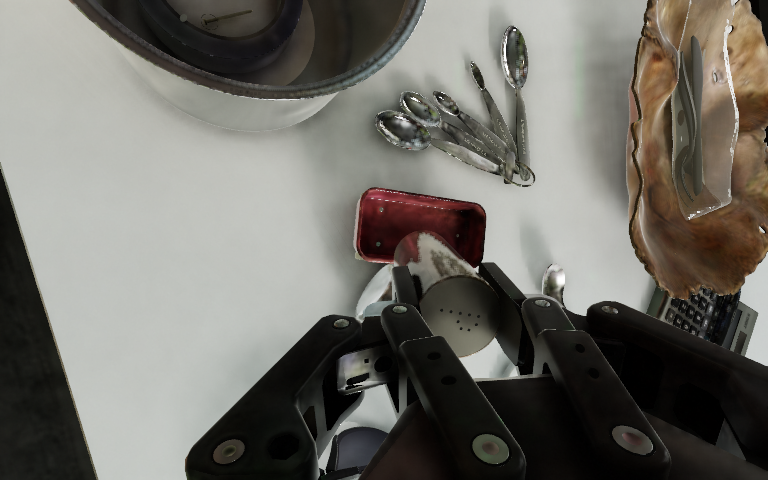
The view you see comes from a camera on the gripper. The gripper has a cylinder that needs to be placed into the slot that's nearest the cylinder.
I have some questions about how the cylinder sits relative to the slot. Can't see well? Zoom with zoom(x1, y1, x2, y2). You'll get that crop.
zoom(220, 70, 630, 480)
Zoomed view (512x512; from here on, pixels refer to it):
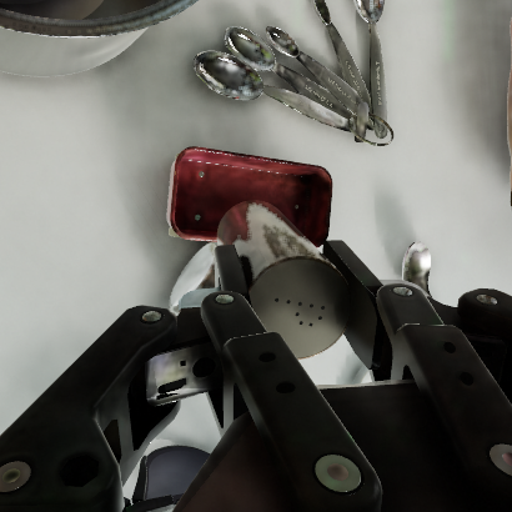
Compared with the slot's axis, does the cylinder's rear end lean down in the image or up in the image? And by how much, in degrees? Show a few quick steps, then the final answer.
Leading end at [252, 235]
50 mm back along its center line: [275, 273]
If it were straight, that would be at [319, 242]
The difference has a component of 31.6 px down in the image
At about 2.81 px/mm, that's 31.6 / 2.81 = 11.2 mm
Its rear end leans asin(11.2 / 50) = 13° that way, so its leading end points up in the image
Final answer: down, 13 degrees
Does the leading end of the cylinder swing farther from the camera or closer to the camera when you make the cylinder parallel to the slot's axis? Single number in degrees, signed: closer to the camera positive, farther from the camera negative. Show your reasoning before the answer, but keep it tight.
Leading end at [252, 235]
50 mm back along its center line: [275, 273]
If it were straight, that would be at [319, 242]
The difference has a component of 36.5 px closer to the camera
At about 2.36 px/mm, that's 36.5 / 2.36 = 15.5 mm
Its rear end leans asin(15.5 / 50) = 18° that way, so its leading end points farther from the camera
Final answer: 18
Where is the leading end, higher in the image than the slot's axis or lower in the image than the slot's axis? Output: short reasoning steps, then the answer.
Leading end at [252, 235], slot at [258, 200]
Gap along the axis ≈ 37.5 mm
Pushed straight in, it lands at [218, 231]
Its miss has a component of 32.3 px down in the image
Scale that way ≈ 1.86 px/mm
Offset = 32.3 / 1.86 = 17.4 mm
Final answer: lower
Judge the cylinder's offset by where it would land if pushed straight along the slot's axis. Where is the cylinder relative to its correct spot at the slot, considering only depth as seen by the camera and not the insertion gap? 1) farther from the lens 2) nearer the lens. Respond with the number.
2
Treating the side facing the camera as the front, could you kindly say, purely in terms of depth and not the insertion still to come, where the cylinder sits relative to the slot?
In front of it
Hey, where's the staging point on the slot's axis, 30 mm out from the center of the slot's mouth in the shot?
[288, 199]
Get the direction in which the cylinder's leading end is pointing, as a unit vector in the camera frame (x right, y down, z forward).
[-0.07, -0.22, 0.97]
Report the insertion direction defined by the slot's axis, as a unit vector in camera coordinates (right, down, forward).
[-0.39, -0.01, 0.92]
